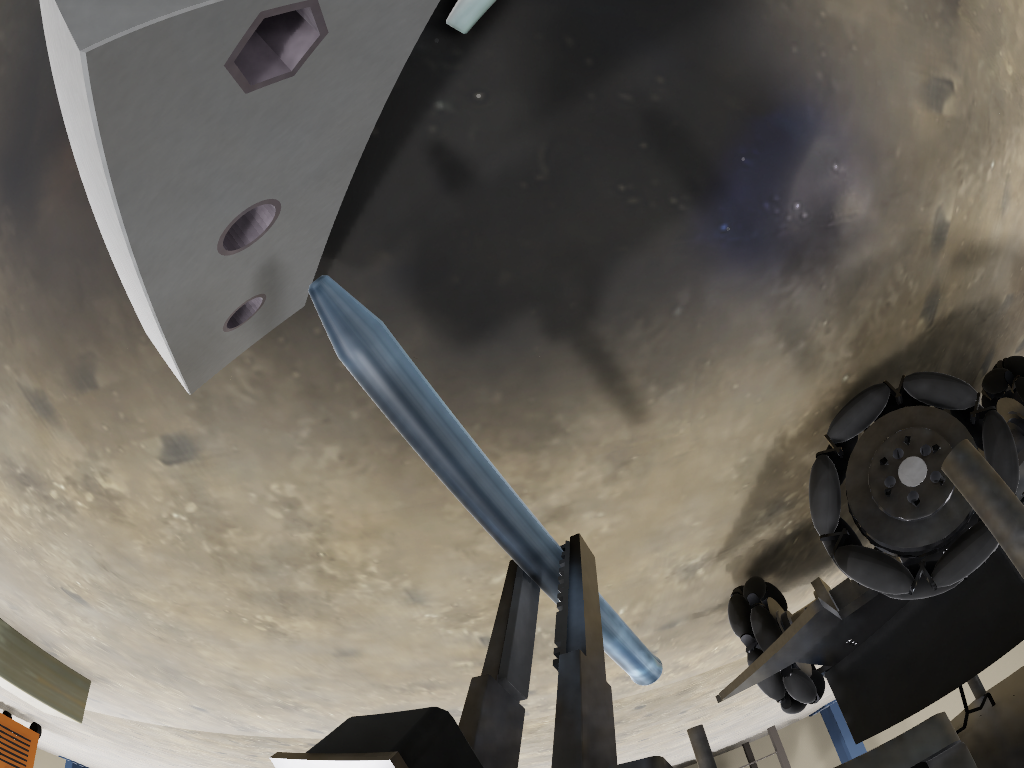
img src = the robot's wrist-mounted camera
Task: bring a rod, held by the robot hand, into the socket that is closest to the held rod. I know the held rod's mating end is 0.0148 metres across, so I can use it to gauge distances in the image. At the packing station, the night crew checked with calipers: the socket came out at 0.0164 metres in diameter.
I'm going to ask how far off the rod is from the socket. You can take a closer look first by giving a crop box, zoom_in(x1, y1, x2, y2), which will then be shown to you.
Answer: zoom_in(170, 150, 500, 480)
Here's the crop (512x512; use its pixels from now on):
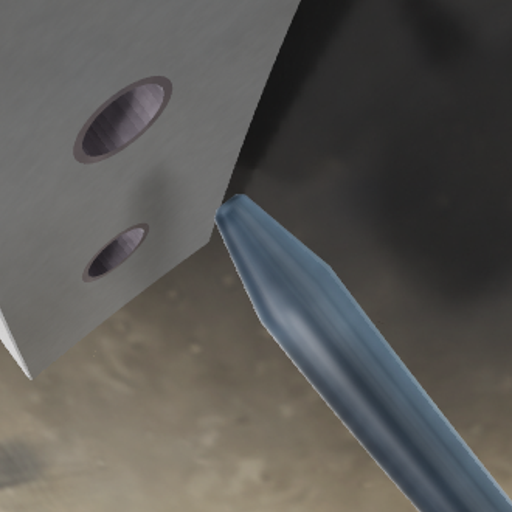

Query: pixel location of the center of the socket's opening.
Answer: [123, 120]

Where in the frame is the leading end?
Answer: [226, 201]

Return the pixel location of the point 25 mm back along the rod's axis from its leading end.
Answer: [315, 320]

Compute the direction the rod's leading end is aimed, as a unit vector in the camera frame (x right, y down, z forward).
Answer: [-0.53, -0.76, -0.38]

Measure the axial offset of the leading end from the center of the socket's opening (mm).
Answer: 21.4 mm

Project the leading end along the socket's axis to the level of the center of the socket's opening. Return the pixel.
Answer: [153, 109]

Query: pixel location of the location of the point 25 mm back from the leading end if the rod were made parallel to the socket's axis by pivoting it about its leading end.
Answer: [322, 317]

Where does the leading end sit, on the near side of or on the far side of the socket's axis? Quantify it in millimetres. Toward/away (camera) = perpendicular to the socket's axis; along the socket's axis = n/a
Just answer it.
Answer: Far side, 4.5 mm

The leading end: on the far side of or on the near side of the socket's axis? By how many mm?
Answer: Far side, 4.5 mm

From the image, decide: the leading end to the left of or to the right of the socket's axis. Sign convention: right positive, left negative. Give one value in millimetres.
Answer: 5.0

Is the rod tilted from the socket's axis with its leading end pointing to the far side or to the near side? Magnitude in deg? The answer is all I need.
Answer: Near side, 14 degrees

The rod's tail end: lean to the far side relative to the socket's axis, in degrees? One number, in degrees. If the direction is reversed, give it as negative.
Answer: 14

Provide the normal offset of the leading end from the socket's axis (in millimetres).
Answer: 6.7 mm
